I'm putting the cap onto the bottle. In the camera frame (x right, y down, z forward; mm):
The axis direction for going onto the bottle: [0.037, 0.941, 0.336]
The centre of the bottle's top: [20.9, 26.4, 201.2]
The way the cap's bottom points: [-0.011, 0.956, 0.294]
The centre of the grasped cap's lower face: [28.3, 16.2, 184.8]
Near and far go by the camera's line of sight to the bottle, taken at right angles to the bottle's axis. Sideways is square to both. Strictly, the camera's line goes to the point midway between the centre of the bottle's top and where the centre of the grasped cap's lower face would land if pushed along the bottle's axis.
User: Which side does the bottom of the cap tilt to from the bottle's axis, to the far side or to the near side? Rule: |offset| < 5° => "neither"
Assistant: neither
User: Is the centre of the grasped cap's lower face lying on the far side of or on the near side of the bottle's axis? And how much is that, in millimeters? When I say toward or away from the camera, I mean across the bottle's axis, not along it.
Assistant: 11 mm to the near side
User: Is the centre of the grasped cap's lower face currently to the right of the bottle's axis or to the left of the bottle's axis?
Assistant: Right
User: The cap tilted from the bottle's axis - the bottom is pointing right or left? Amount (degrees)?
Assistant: 2° left
